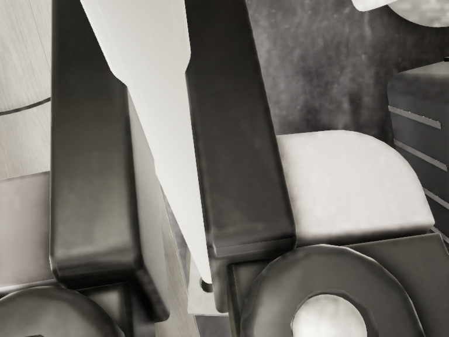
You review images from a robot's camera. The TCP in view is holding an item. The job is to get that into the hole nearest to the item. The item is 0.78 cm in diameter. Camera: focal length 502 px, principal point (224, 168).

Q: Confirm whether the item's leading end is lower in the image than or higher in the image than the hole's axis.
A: Higher
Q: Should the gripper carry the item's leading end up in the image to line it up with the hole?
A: No
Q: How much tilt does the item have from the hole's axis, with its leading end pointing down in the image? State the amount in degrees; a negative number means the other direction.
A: +0.8
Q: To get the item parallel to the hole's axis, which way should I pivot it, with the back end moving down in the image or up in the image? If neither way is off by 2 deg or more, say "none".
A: none
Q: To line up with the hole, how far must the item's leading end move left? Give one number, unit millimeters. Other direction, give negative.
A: +1.0
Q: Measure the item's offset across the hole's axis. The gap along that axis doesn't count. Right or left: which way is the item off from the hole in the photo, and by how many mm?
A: Right, 1.0 mm
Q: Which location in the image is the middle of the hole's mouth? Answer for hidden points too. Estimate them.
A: (209, 282)
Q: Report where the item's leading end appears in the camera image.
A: (210, 274)
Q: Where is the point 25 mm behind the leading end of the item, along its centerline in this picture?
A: (208, 267)
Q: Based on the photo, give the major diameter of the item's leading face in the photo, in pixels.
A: 18
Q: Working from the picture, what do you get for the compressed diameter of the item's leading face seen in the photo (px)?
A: 17
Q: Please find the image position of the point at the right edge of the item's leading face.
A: (218, 274)
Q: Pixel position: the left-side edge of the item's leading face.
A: (201, 274)
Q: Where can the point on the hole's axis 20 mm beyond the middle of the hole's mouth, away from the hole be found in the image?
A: (207, 278)
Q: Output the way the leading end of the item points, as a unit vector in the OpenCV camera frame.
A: [0.00, 0.31, 0.95]
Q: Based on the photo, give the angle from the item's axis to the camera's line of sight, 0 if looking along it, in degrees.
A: 6.6
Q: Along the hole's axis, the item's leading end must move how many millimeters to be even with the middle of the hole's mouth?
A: Unclear from nearly end-on: about 2 to 27 mm. A look from the side would settle it.
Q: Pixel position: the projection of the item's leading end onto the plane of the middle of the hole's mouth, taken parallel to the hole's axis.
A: (211, 277)
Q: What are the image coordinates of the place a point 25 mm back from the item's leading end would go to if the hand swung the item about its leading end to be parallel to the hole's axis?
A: (206, 268)
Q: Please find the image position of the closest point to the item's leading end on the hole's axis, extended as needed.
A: (207, 279)
